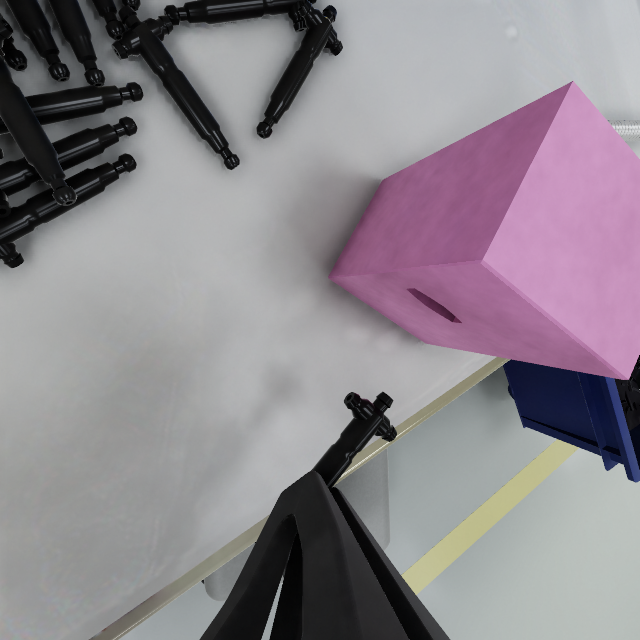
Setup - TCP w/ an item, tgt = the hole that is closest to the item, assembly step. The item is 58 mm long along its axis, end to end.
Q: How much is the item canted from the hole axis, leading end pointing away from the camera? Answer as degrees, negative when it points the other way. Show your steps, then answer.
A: If it were straight, the item would be seen about 87° from end-on
It's seen about 84° from end-on
Its tail end leans 87 - 84 = 3° closer to the camera, so its leading end points farther from the camera
Answer: 3
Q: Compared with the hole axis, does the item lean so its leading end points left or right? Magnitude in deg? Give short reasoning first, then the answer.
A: Leading end at (387, 396)
30 mm back along its center line: (328, 470)
If it were straight, that would be at (344, 481)
The difference has a component of 18.9 px left
At about 3.26 px/mm, that's 18.9 / 3.26 = 5.8 mm
Its tail end leans asin(5.8 / 30) = 11° that way, so its leading end points right
Answer: 11° right
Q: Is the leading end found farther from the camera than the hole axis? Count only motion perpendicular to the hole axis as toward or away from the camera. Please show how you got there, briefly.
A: Leading end at (387, 396), hole at (434, 306)
Gap along the axis ≈ 32.7 mm
Pushed straight in, it lands at (432, 308)
Its miss has a component of 3.2 px farther from the camera
Scale that way ≈ 0.87 px/mm
Offset = 3.2 / 0.87 = 3.7 mm
Answer: yes
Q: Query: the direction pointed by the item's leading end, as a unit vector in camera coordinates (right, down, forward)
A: [0.65, -0.75, 0.14]
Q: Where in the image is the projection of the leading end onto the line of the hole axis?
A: (388, 395)
